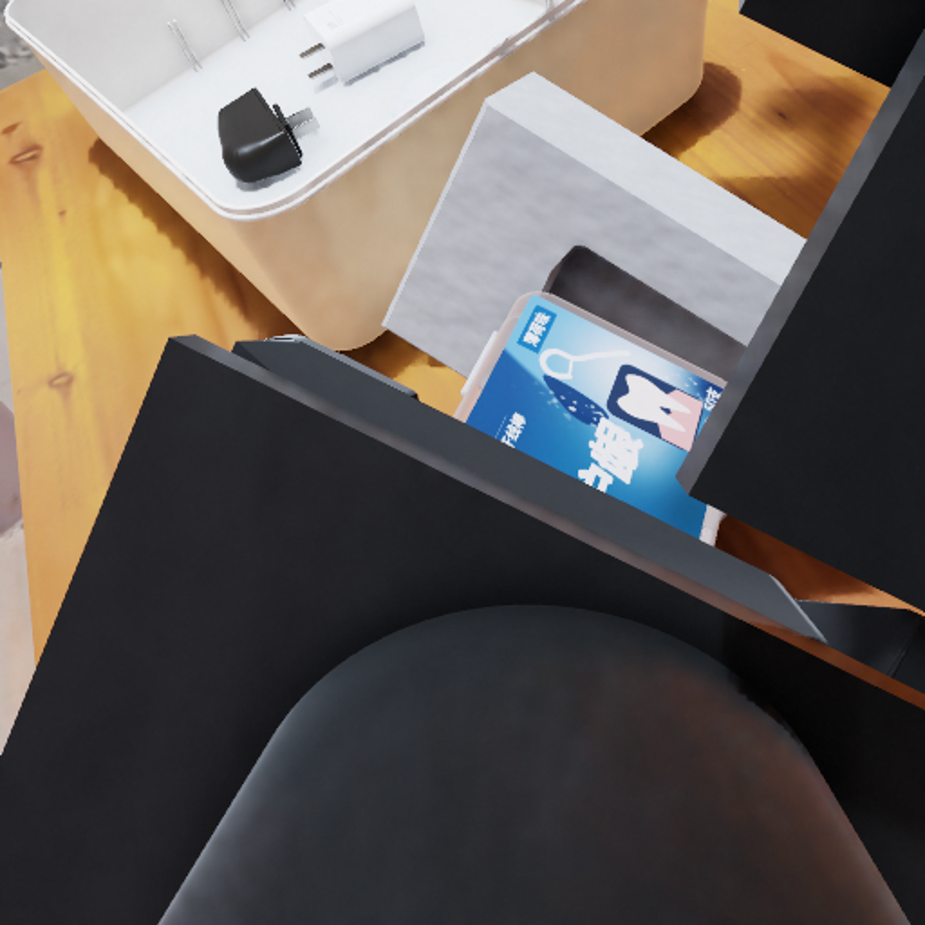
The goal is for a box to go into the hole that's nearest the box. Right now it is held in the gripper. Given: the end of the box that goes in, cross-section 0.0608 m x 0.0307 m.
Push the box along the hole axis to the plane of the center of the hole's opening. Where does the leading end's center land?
(623, 347)

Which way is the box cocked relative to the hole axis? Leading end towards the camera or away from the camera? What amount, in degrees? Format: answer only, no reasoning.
towards, 15 degrees

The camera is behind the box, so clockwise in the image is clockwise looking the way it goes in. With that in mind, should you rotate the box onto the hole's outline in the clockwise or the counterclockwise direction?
Rotate it in the clockwise direction.

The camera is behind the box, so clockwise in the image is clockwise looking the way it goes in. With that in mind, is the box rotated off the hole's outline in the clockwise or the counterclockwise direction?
It's rotated off in the counterclockwise direction.

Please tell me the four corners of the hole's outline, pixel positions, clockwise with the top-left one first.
(571, 238), (786, 371), (708, 461), (512, 339)

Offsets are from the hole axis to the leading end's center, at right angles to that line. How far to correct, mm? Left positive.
-5 mm

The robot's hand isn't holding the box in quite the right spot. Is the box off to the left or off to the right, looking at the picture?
It's off to the left.

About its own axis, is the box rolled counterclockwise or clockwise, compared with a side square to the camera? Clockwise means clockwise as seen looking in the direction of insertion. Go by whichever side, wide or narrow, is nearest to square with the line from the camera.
clockwise

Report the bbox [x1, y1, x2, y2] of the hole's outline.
[512, 238, 786, 461]

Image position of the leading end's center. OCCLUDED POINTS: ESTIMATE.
(612, 372)

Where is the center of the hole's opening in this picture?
(642, 354)

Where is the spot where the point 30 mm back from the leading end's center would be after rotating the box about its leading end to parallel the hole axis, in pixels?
(585, 431)

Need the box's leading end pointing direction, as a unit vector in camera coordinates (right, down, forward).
[0.34, -0.71, 0.62]
